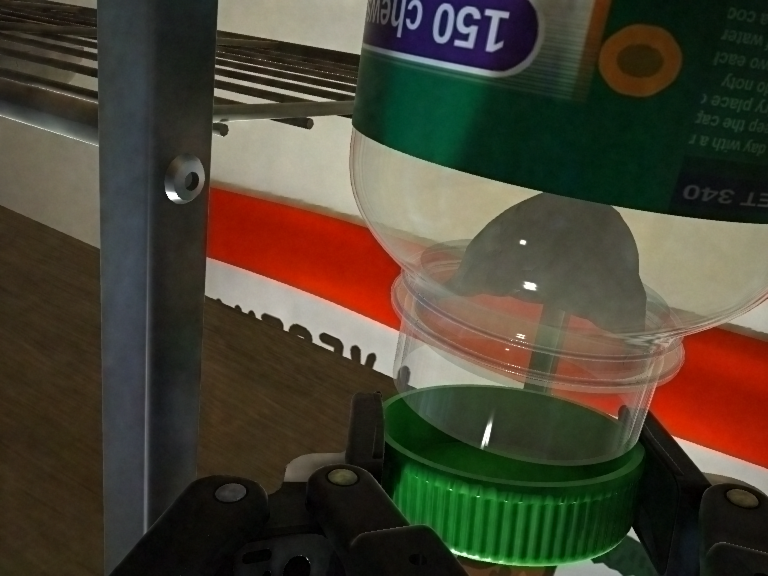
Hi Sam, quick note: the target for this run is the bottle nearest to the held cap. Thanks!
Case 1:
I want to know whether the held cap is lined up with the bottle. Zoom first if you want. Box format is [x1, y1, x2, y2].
[260, 130, 690, 560]
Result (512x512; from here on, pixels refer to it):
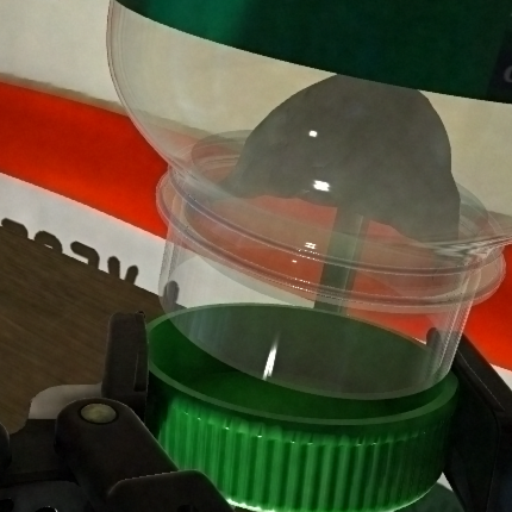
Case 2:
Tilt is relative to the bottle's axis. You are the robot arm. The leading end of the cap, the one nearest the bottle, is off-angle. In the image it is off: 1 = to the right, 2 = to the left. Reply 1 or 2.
2
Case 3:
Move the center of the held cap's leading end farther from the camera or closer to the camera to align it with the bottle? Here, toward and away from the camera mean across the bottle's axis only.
Closer
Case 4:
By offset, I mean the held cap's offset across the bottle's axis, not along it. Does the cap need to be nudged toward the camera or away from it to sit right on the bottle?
Toward it
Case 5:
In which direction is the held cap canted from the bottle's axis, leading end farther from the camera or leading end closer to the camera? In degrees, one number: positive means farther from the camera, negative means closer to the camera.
10
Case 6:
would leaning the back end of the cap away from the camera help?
yes
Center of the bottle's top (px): (302, 311)
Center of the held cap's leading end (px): (291, 352)
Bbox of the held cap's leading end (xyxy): [133, 302, 459, 426]
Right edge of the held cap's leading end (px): (458, 377)
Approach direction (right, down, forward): [0.14, -0.92, -0.36]
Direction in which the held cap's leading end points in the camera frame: [0.06, -0.98, -0.18]
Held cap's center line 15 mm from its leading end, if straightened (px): (275, 418)
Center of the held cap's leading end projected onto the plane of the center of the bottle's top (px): (307, 287)
